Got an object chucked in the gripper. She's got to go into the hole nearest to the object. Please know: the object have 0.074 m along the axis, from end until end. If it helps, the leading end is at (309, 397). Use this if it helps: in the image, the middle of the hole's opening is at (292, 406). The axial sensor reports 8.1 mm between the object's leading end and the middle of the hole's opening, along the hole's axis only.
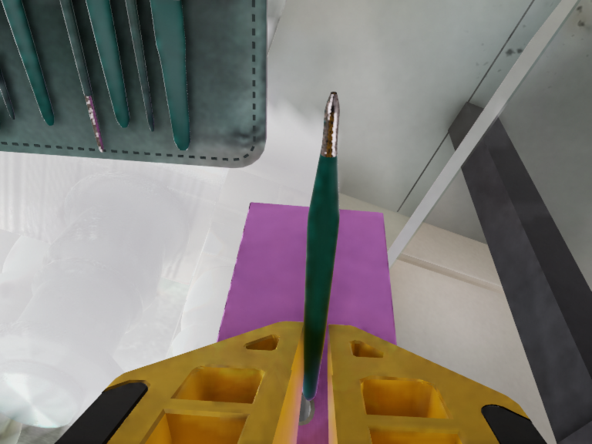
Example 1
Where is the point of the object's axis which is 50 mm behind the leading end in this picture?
(323, 233)
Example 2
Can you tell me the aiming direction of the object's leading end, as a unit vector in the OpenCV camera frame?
[-0.03, 0.76, 0.65]
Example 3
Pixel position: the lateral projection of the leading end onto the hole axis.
(293, 387)
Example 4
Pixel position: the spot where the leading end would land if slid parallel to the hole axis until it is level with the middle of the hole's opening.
(306, 416)
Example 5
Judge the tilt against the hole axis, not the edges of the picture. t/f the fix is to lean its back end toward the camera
false
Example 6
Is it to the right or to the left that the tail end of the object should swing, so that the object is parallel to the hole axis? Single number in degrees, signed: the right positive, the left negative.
0.8
